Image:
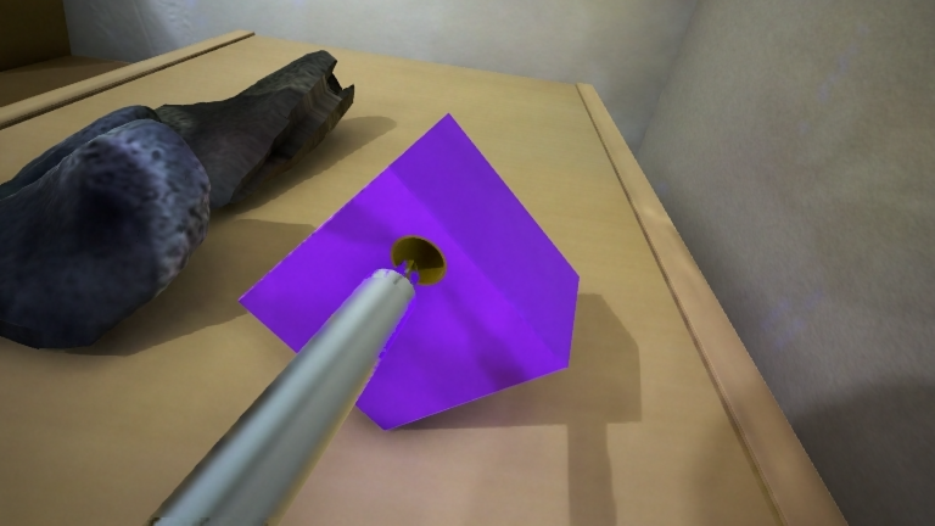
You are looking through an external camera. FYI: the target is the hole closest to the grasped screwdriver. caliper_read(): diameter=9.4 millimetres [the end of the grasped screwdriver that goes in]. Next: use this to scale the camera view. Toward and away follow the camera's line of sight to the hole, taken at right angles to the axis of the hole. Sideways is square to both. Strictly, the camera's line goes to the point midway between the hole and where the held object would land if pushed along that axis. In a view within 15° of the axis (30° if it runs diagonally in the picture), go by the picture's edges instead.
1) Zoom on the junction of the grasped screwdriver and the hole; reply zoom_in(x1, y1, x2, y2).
zoom_in(290, 170, 570, 450)
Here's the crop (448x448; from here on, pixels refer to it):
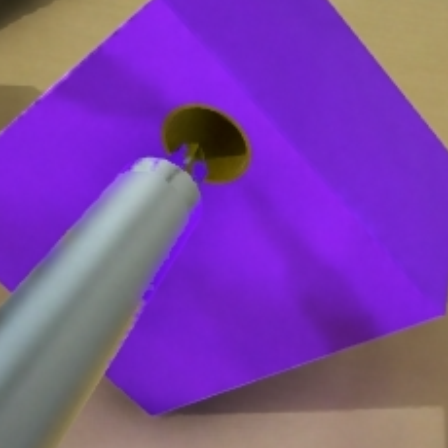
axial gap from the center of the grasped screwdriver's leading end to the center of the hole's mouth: 4.6 mm
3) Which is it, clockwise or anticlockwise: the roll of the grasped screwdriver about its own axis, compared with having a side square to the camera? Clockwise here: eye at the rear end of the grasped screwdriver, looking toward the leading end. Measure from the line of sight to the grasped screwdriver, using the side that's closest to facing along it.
clockwise
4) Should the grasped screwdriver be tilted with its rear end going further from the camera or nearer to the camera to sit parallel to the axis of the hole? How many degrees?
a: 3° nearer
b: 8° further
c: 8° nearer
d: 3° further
b
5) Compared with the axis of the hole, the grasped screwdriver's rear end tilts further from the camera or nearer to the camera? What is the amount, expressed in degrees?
nearer, 8°
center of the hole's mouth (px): [205, 145]
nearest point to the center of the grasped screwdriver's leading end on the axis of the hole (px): [191, 166]
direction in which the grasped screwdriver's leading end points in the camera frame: [0.23, -0.44, 0.87]
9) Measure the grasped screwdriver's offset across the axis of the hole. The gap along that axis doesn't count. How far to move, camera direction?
3.1 mm away from the camera.
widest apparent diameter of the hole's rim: 87 px
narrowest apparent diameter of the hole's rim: 65 px
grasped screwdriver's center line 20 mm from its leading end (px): [123, 243]
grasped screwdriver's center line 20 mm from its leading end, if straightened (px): [117, 263]
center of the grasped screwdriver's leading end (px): [197, 147]
